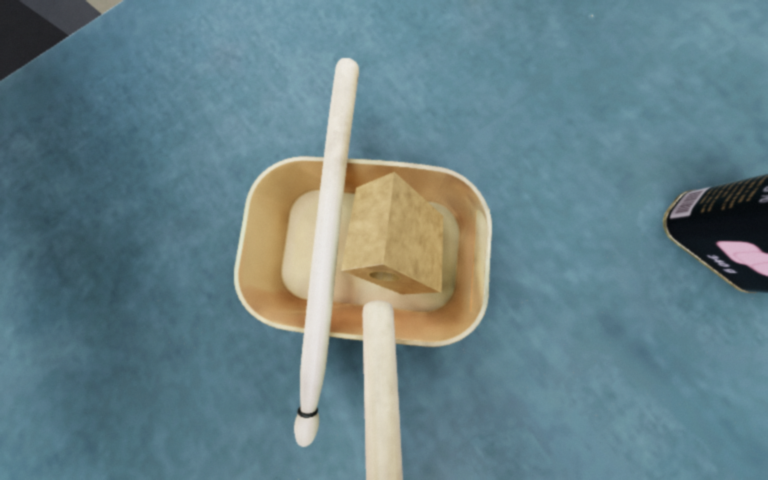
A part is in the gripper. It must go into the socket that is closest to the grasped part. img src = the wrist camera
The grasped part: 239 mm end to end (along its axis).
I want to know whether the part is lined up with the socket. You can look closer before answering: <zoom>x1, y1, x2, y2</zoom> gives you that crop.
<zoom>270, 230, 480, 440</zoom>
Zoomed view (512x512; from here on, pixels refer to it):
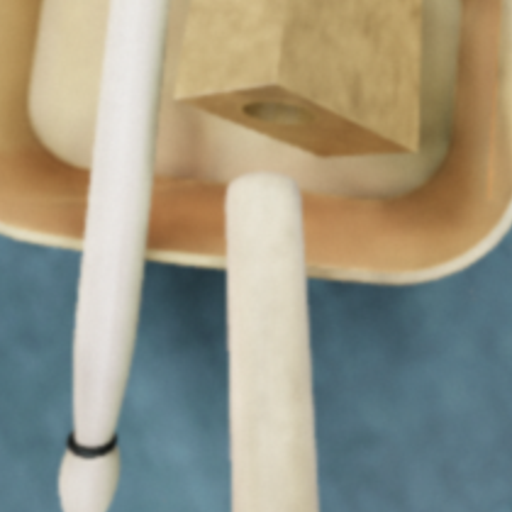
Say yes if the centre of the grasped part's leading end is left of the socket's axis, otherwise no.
Yes
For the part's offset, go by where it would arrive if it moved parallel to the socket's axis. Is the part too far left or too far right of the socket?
left
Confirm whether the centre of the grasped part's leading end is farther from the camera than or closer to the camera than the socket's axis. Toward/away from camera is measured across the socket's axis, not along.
Closer
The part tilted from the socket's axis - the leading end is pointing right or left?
Left
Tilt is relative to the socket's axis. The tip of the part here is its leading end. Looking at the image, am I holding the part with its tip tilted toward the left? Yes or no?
Yes
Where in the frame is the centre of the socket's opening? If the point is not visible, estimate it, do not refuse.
(279, 113)
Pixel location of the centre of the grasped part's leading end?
(262, 175)
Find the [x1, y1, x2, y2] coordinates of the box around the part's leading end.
[229, 169, 295, 181]
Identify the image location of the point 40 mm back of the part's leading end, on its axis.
(269, 395)
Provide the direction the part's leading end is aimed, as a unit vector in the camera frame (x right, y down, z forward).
[-0.04, -0.92, 0.39]
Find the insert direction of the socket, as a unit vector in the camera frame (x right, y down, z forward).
[0.11, -0.91, 0.40]
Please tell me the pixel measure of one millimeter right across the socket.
4.3
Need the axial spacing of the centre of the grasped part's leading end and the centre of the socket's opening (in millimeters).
16 mm
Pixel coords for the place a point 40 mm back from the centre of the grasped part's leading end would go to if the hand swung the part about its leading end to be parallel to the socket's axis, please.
(236, 394)
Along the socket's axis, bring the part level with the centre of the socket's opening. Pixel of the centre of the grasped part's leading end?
(271, 101)
